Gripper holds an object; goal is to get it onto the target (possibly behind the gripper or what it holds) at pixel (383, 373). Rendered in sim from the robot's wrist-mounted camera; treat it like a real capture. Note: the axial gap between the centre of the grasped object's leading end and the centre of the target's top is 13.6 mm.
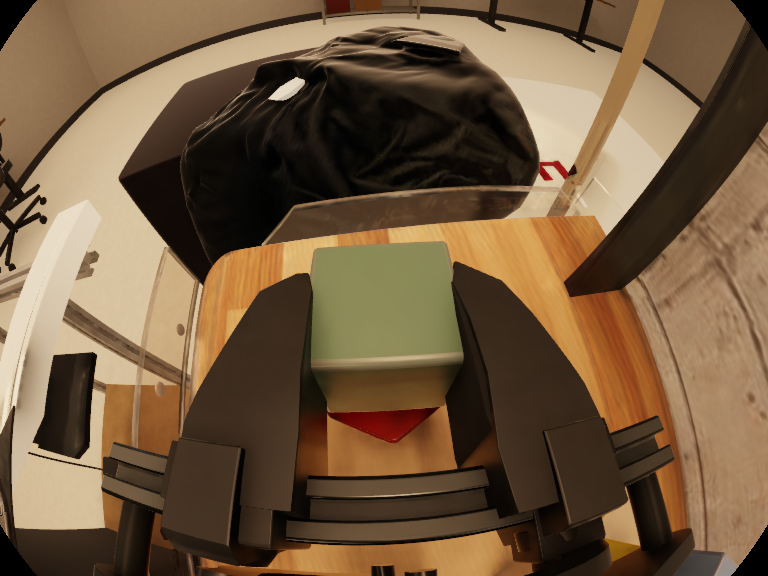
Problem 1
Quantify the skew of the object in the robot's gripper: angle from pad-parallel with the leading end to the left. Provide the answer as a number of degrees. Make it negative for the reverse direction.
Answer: -2
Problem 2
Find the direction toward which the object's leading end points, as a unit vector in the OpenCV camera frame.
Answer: [0.03, 0.62, 0.78]
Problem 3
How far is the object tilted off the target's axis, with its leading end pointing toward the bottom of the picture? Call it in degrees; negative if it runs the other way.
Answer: 8
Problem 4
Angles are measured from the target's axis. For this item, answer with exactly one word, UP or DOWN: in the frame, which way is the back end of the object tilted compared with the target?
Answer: UP
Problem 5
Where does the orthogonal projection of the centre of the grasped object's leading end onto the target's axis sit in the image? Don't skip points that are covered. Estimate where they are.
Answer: (382,360)
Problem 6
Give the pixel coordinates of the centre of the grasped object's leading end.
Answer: (384,359)
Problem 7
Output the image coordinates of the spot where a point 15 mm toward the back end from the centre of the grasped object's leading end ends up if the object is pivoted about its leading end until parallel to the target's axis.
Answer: (383,338)
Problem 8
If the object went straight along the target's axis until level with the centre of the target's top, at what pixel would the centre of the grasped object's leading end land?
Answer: (385,372)
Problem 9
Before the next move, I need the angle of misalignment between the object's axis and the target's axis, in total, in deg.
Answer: 8
